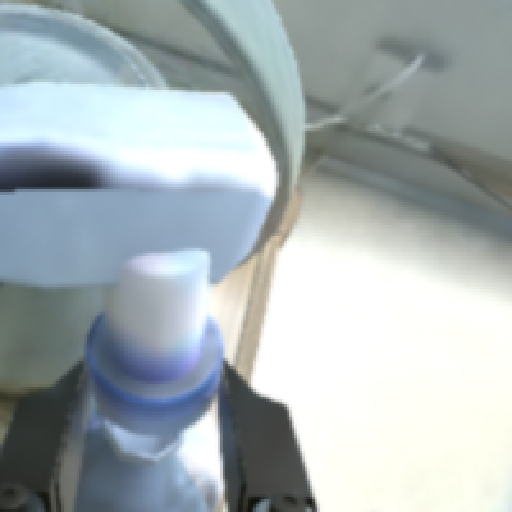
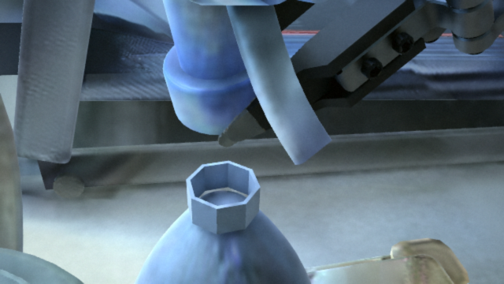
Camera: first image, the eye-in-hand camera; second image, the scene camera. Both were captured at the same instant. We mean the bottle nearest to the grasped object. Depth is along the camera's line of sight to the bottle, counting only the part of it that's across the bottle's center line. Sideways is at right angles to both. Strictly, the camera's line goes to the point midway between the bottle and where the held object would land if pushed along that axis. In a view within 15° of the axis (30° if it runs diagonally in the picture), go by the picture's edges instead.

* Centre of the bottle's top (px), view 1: [147, 418]
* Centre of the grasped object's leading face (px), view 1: [154, 379]
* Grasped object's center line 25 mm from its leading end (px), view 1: [155, 318]
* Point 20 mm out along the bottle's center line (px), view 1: [156, 399]
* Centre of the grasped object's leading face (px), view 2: [225, 97]
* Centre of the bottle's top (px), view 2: [223, 183]
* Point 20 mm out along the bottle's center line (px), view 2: [222, 137]
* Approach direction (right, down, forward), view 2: [-0.03, 0.82, 0.57]
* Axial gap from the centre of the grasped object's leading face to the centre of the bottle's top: 36.6 mm
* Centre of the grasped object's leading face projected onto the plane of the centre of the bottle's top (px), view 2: [225, 187]
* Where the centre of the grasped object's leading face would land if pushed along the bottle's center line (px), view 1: [139, 417]

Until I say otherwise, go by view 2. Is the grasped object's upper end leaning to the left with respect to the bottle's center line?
Yes

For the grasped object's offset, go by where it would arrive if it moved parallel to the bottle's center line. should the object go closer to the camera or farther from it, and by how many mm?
farther from the camera, 2.6 mm

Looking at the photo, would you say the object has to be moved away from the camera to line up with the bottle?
Yes

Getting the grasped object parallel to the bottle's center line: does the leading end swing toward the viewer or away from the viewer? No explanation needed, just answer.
Toward

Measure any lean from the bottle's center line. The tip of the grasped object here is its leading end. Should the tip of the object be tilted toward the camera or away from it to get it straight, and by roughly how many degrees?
Toward the camera, 11°
